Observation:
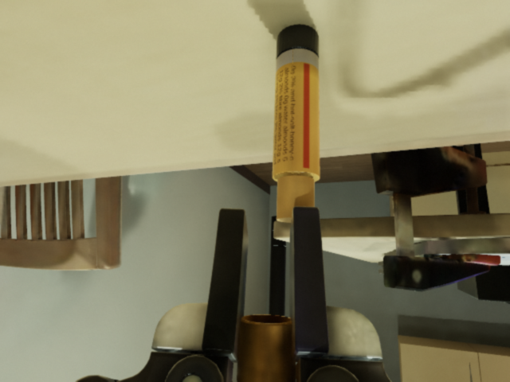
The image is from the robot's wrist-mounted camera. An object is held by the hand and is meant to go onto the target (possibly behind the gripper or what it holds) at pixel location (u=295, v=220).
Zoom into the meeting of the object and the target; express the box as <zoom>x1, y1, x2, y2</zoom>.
<zoom>160, 142, 400, 382</zoom>
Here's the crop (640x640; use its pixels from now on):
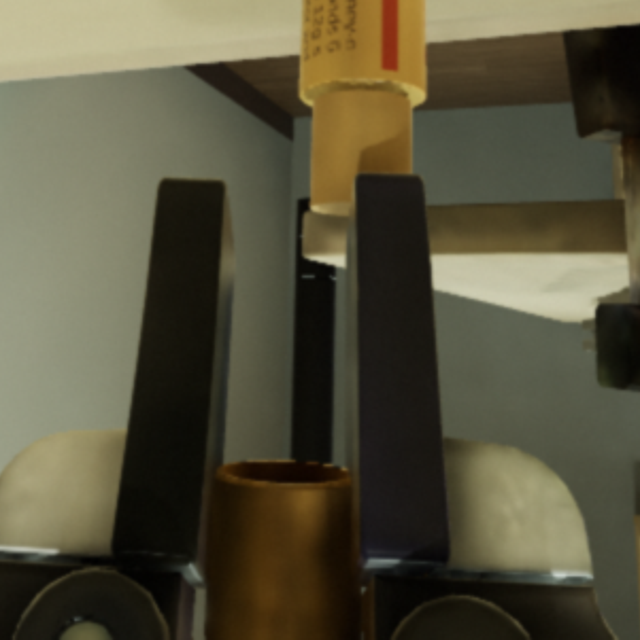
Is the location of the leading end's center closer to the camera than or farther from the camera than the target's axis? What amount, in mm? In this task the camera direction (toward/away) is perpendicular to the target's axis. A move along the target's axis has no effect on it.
closer, 5.2 mm
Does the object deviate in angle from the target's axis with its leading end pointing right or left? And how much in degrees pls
left, 1 degree
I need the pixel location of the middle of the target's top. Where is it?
[360, 209]
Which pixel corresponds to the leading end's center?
[285, 471]
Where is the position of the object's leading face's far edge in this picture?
[288, 459]
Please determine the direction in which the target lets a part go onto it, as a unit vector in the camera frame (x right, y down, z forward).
[0.04, -0.97, 0.23]
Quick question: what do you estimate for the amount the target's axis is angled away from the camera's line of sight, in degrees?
82 degrees
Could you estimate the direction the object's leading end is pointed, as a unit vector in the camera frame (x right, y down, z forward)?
[0.03, -0.97, 0.23]
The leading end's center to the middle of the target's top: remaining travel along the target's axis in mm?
27.8 mm
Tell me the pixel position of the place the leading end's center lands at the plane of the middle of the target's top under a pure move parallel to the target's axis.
[293, 201]
